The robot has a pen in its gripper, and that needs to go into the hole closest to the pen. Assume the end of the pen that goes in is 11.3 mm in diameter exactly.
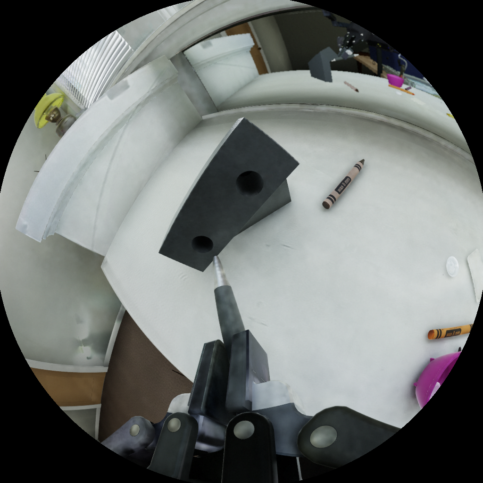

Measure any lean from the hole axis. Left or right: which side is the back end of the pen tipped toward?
Right
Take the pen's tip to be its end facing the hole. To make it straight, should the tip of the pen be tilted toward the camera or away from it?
The tip should be tilted 5° away from the camera.
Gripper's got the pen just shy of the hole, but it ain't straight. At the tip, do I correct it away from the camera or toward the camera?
Away
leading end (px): (215, 257)
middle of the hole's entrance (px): (202, 244)
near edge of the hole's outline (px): (202, 235)
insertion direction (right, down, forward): [-0.08, -0.64, 0.76]
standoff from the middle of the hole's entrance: 10 mm
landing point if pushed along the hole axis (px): (216, 247)
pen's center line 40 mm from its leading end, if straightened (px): (214, 314)
